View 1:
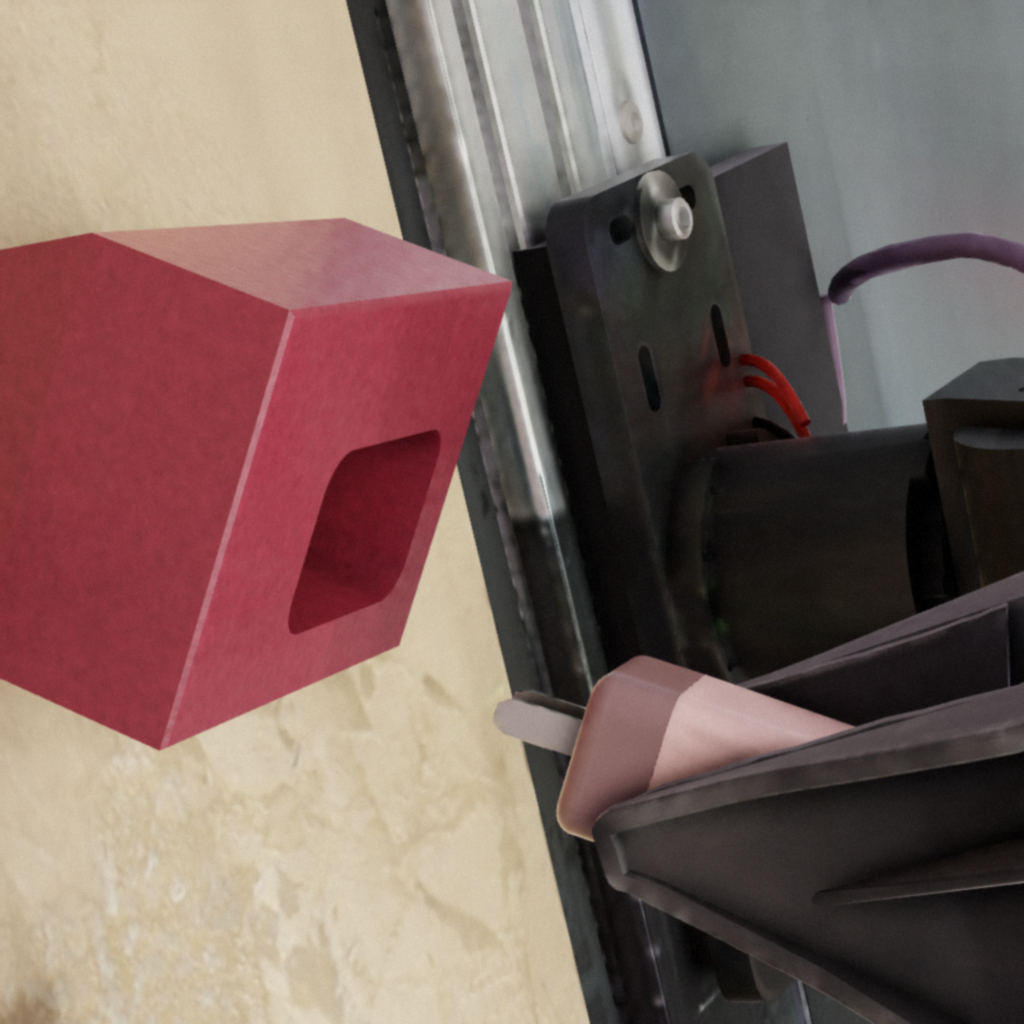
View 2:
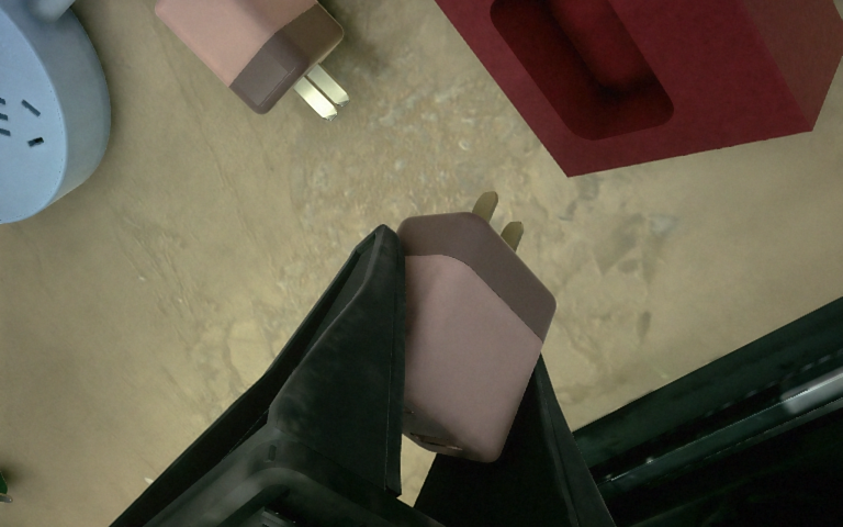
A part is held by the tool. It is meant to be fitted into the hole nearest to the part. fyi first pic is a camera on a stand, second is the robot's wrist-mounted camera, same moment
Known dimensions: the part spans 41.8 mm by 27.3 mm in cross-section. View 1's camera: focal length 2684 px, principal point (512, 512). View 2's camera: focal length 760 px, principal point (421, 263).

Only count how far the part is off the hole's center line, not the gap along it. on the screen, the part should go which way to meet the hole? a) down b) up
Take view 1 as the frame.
b
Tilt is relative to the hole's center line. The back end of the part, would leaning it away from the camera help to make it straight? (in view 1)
No
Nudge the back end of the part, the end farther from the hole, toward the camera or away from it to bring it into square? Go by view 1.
Toward the camera
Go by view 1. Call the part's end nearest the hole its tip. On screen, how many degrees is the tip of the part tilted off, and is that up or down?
5°, down
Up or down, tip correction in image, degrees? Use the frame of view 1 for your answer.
Up 5°
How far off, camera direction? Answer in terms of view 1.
26 mm too far from the camera.
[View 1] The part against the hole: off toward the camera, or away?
away
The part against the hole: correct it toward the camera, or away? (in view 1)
toward the camera
